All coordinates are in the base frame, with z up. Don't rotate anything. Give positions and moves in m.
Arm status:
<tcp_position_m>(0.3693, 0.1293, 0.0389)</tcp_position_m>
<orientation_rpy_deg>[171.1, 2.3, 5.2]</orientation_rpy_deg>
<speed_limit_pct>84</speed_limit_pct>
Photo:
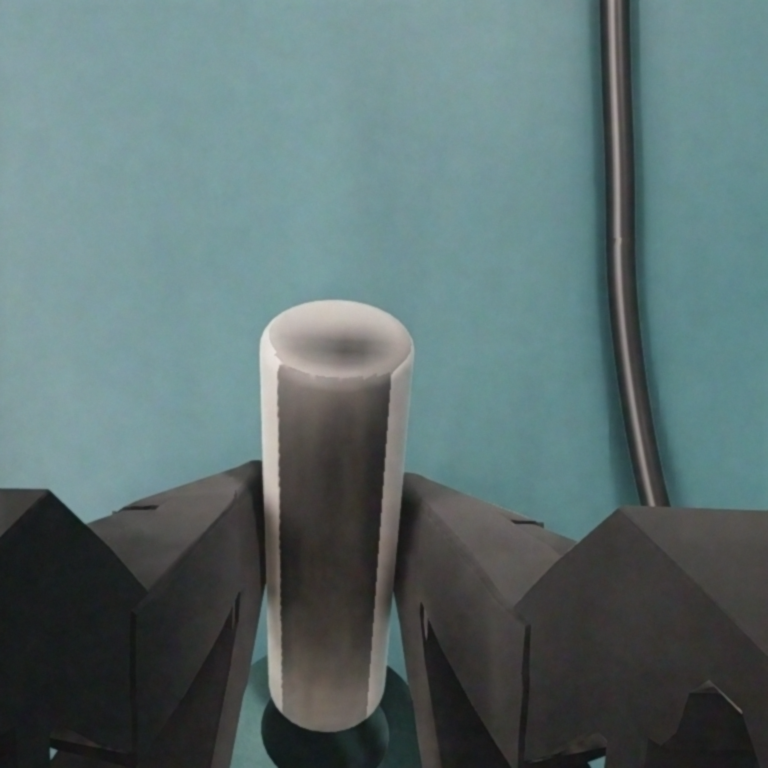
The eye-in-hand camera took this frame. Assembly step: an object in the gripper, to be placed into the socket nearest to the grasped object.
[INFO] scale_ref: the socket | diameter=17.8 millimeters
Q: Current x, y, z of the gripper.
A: (0.3693, 0.1293, 0.0389)
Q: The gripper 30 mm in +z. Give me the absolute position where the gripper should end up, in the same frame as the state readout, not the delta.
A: (0.3693, 0.1293, 0.0689)
